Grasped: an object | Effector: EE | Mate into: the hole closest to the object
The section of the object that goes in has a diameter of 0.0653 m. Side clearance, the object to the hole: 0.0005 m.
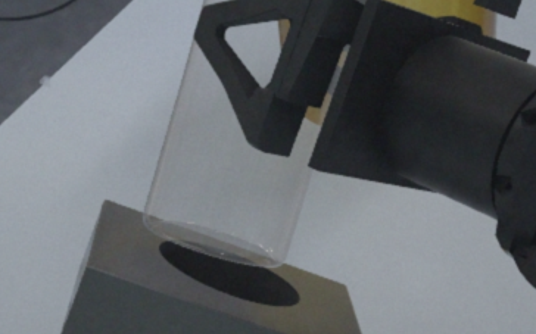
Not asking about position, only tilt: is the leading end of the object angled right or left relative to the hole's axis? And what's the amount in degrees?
5° right
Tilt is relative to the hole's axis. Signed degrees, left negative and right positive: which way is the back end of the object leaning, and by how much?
-5°
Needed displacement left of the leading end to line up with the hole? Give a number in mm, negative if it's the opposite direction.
-11.5
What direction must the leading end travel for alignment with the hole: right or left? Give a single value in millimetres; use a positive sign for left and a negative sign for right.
-11.5
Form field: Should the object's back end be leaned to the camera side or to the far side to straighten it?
The back end should be leaned 5° to the camera side.
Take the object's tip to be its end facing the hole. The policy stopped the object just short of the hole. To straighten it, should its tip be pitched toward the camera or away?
Its tip should be pitched away from the camera.
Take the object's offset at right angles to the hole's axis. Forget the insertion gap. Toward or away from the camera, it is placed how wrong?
Too much toward the camera
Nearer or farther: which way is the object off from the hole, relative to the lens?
Nearer
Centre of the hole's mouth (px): [229, 272]
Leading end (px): [212, 243]
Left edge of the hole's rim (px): [159, 245]
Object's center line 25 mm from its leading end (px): [229, 189]
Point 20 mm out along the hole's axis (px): [246, 231]
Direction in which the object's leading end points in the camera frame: [-0.29, 0.95, 0.15]
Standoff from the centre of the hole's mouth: 11.3 mm
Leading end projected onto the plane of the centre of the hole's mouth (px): [203, 267]
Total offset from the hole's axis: 14.0 mm
